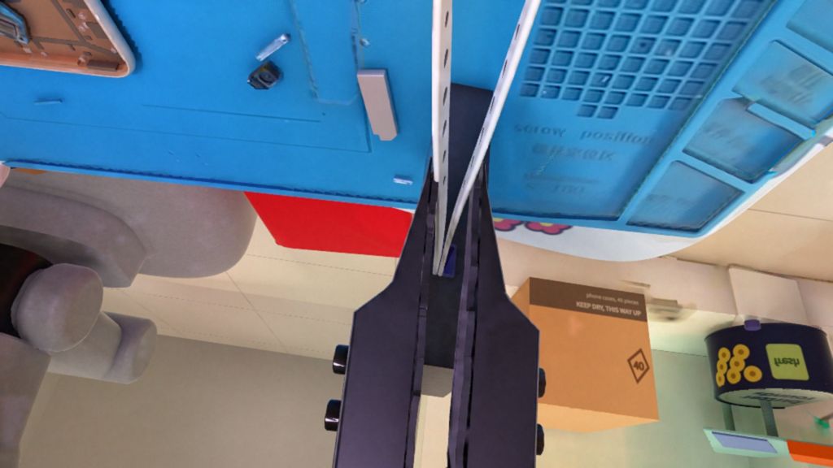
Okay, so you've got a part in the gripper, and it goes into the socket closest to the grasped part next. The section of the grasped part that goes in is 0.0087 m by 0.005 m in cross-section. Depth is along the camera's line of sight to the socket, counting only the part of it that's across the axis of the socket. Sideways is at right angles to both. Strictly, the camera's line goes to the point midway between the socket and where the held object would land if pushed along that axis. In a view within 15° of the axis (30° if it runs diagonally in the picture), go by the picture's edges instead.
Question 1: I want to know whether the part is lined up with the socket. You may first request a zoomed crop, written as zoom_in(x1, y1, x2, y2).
zoom_in(380, 220, 490, 330)
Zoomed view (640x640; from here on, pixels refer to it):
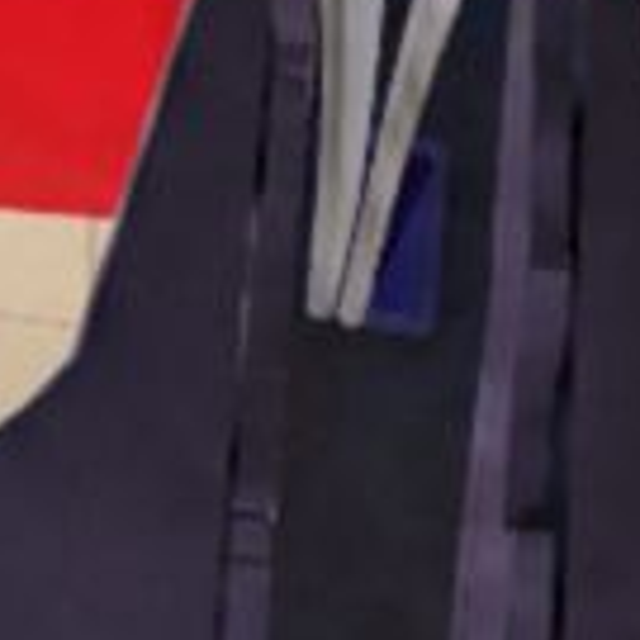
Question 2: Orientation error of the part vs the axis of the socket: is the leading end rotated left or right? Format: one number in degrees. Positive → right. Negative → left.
6.4
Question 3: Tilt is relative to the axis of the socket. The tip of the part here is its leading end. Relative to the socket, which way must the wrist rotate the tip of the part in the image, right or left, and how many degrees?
Left, 6.4 degrees
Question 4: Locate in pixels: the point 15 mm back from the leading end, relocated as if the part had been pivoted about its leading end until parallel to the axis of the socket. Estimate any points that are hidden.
(407, 131)
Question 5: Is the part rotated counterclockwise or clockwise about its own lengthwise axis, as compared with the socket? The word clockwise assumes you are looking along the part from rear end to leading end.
Clockwise
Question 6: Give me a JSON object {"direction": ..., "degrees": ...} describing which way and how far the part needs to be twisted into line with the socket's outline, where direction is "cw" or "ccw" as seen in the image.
{"direction": "ccw", "degrees": 6.7}
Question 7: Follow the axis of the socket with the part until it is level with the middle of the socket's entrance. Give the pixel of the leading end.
(336, 283)
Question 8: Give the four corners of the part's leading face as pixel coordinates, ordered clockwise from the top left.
(335, 187), (391, 200), (361, 329), (304, 316)
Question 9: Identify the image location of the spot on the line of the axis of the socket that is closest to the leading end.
(390, 201)
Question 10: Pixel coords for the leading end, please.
(348, 257)
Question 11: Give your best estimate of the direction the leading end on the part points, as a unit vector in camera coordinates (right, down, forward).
[-0.04, 0.49, 0.87]
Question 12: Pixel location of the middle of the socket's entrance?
(377, 227)
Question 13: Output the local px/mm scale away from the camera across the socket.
16.8
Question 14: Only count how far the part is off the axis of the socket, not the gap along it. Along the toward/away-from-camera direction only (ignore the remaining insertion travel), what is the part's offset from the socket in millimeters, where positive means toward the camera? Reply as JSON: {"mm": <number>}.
{"mm": 4}
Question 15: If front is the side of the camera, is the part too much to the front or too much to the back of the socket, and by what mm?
Too much to the front, 4 mm.
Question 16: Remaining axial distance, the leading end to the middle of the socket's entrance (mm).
3 mm
